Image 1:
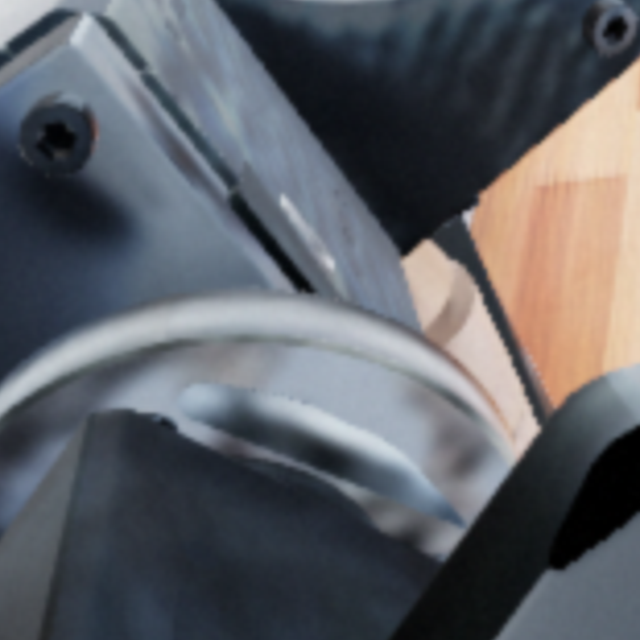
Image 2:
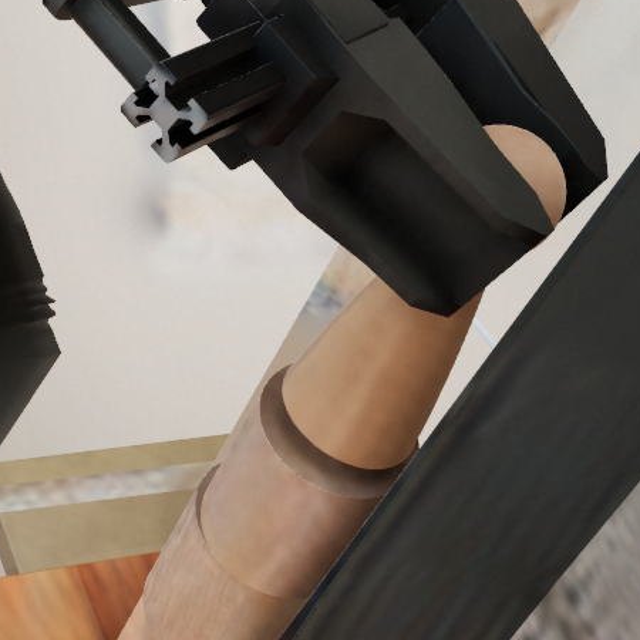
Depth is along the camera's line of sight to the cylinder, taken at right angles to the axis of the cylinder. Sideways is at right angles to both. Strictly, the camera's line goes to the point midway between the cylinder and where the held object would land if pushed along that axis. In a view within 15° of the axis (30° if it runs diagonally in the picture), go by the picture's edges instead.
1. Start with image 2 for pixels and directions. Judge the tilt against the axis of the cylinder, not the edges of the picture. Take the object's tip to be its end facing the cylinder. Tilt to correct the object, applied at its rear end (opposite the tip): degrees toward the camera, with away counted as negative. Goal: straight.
7°

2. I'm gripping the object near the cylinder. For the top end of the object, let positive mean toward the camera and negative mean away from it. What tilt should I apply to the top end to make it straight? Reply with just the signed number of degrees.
7

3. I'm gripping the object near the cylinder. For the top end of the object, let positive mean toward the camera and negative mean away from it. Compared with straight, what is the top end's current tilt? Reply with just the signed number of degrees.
-7

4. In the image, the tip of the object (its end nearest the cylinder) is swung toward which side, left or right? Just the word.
left
